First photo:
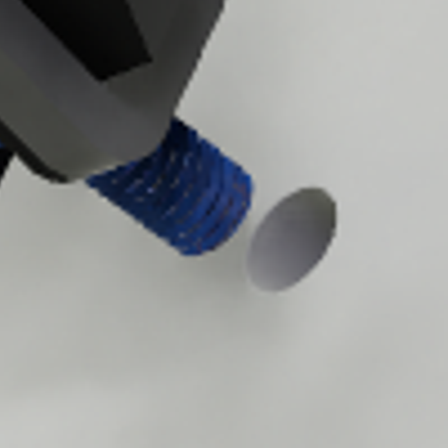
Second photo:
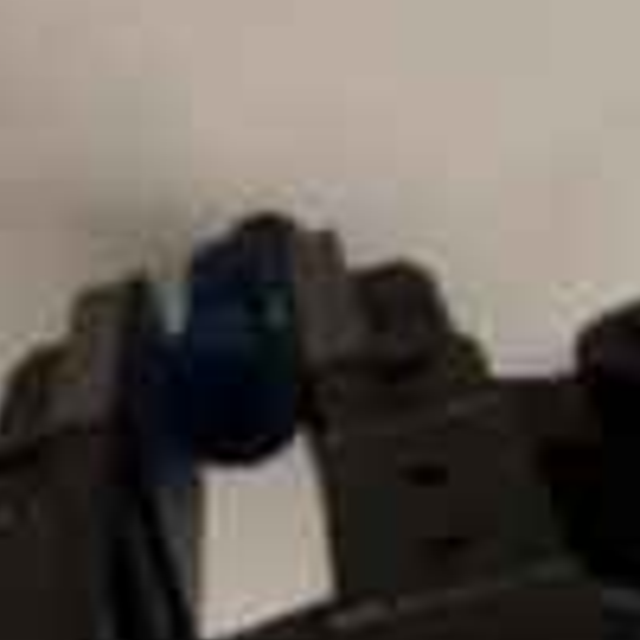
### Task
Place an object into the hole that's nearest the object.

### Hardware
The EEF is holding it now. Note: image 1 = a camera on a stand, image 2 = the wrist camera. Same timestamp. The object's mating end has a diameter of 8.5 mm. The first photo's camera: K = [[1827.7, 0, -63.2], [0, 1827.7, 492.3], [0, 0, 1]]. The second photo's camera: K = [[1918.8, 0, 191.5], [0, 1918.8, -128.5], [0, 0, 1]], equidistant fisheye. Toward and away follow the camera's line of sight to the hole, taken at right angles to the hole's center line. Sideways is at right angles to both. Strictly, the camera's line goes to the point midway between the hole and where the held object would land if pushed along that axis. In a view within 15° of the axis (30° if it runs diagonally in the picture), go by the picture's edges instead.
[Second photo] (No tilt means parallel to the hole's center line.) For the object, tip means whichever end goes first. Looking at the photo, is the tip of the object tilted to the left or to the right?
To the right.

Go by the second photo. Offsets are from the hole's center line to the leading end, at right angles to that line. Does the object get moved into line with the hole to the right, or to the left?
right

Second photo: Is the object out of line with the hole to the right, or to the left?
left

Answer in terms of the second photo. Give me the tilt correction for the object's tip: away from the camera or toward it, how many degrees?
Toward the camera, 2°

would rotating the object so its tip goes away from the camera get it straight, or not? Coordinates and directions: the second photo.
no
